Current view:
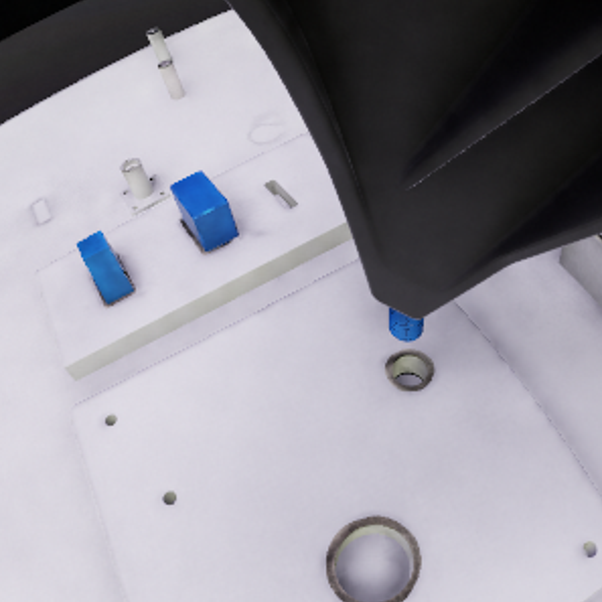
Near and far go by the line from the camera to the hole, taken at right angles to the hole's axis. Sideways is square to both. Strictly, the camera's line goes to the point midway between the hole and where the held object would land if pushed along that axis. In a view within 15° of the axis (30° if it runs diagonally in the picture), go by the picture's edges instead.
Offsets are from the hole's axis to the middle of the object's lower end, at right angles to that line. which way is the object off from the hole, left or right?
left

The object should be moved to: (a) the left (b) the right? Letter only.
b
